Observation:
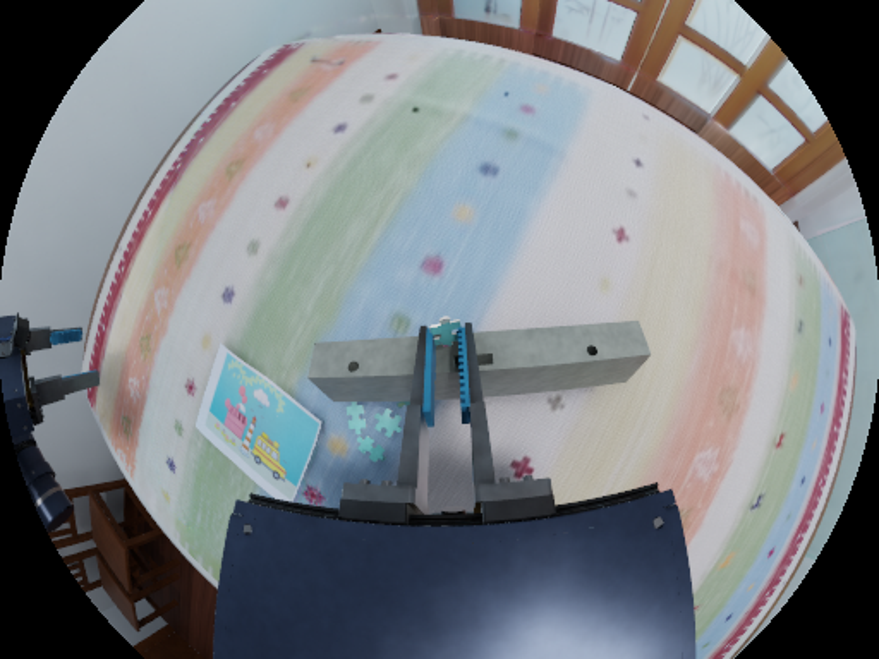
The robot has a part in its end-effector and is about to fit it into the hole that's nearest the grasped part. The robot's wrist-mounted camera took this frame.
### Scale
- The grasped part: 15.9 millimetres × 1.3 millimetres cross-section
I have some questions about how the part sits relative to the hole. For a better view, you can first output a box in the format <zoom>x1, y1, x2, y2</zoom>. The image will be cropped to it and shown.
<zoom>360, 230, 540, 410</zoom>
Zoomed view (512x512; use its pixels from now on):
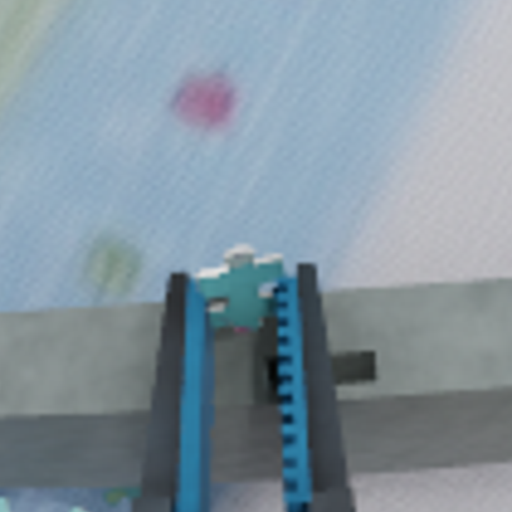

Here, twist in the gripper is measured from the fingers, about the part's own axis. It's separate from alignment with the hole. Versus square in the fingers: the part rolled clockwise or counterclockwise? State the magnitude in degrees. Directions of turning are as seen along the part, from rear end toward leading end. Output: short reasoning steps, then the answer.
Across its leading end, its midline runs from (235, 332) to (261, 326)
Square in the fingers, that would run from (234, 330) to (261, 328)
So it's rolled about 12° counterclockwise
Answer: Counterclockwise, 12°

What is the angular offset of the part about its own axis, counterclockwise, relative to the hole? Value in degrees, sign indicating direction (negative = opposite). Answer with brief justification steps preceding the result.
Across its leading end, its midline runs from (235, 332) to (261, 326)
Matched to the hole, that would run from (234, 330) to (261, 328)
So it's rolled about 12° counterclockwise
Answer: +12

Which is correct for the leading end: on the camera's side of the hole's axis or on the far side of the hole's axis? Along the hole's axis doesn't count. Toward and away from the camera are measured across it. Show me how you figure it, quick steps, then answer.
Leading end at (248, 329), hole at (321, 370)
Gap along the axis ≈ 3.6 mm
Pushed straight in, it lands at (249, 338)
Its miss has a component of 38.7 px away from the camera
Scale that way ≈ 4.42 px/mm
Offset = 38.7 / 4.42 = 8.8 mm
Answer: Far side

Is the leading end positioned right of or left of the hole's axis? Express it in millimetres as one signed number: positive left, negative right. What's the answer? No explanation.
+13.4

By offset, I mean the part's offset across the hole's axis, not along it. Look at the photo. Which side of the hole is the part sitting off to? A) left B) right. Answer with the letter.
A

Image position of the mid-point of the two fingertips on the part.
(245, 303)

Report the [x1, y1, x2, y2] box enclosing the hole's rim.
[265, 350, 378, 389]

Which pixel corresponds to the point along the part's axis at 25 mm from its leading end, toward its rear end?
(238, 263)

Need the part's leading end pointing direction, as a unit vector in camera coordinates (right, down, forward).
[0.09, 0.50, 0.86]

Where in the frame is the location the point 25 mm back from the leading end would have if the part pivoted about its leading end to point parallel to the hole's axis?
(235, 256)

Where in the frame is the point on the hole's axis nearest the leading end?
(320, 361)
